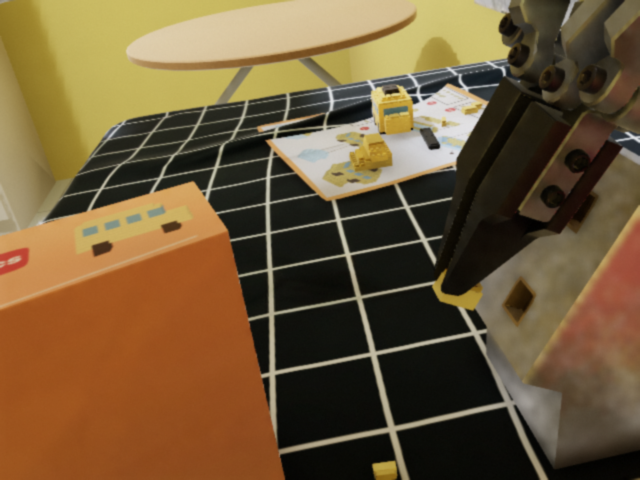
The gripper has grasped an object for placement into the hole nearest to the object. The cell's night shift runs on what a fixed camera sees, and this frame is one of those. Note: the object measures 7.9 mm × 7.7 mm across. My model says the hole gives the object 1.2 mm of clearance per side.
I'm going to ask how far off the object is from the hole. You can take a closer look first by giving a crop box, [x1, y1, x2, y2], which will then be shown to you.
[420, 240, 550, 370]
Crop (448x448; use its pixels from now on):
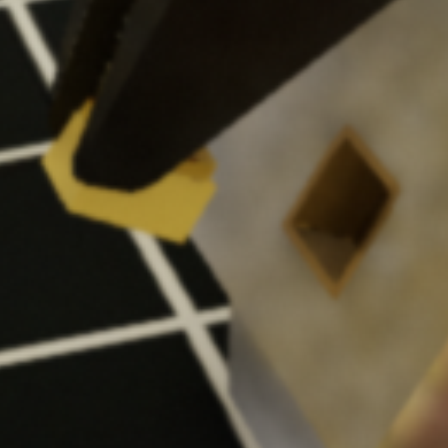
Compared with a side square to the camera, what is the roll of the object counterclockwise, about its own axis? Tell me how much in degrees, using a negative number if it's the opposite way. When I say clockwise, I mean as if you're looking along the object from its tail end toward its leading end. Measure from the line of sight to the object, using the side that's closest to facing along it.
-25
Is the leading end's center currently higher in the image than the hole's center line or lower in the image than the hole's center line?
Lower
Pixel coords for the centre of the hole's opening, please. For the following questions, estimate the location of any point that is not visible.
(340, 209)
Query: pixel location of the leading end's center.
(188, 183)
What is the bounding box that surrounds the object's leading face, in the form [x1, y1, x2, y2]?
[152, 124, 226, 244]
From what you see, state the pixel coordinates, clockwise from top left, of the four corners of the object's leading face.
(193, 124), (226, 171), (182, 244), (152, 195)
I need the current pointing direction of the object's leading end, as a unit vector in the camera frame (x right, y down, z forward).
[0.92, 0.27, 0.28]
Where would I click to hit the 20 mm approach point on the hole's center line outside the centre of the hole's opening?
(152, 155)
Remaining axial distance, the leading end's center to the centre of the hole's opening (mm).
16.4 mm
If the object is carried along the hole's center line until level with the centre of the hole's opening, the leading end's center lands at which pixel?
(341, 227)
